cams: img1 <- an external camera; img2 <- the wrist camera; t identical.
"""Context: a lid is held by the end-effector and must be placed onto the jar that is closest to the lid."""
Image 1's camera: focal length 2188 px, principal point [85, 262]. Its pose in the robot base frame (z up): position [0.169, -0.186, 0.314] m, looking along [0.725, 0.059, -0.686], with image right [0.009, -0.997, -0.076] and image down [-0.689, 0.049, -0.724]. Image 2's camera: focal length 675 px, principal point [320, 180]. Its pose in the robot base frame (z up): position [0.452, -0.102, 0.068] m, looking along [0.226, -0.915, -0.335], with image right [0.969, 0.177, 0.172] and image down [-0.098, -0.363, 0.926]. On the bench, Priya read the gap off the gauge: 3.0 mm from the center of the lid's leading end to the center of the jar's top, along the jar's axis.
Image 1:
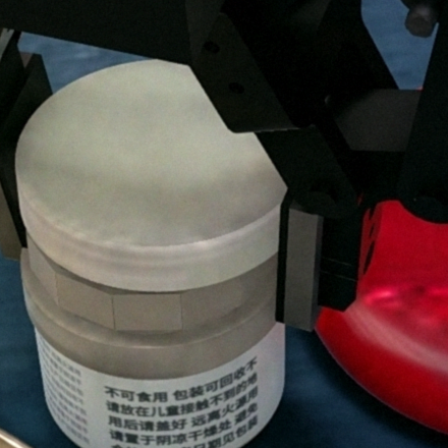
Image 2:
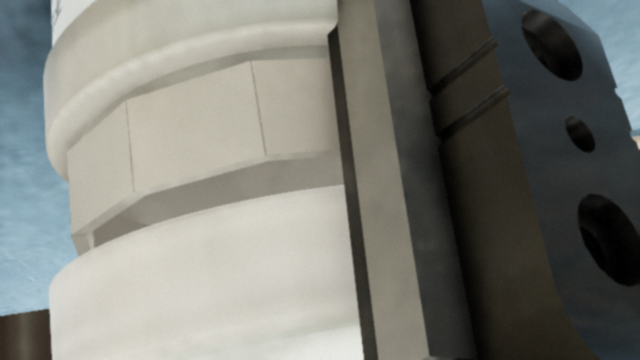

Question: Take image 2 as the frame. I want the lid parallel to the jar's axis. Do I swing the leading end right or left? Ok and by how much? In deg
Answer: right, 0.4°
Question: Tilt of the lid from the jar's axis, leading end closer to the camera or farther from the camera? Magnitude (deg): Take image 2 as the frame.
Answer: closer, 0.8°
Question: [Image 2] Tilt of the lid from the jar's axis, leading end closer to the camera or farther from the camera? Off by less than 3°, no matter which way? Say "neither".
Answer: neither
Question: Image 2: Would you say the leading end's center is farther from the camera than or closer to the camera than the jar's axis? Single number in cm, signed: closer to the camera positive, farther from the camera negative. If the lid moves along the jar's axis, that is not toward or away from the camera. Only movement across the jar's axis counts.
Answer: -0.24
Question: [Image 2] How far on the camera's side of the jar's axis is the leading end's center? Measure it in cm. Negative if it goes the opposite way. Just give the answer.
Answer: -0.24
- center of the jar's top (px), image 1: [151, 208]
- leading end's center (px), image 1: [163, 192]
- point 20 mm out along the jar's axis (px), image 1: [145, 124]
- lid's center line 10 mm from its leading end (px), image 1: [161, 150]
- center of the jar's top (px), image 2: [286, 232]
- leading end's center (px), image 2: [293, 262]
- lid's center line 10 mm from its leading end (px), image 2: [308, 350]
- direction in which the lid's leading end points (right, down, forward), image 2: [-0.18, -0.93, 0.32]
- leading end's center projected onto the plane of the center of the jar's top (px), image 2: [289, 237]
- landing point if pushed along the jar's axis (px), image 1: [164, 205]
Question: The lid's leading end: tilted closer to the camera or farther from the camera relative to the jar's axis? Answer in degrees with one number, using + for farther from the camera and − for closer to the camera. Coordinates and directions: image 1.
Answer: -0.5
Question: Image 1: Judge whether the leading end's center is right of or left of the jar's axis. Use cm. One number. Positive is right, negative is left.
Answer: 0.24
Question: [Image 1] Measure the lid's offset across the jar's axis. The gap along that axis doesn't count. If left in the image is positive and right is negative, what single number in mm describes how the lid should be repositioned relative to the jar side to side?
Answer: +2.4 mm
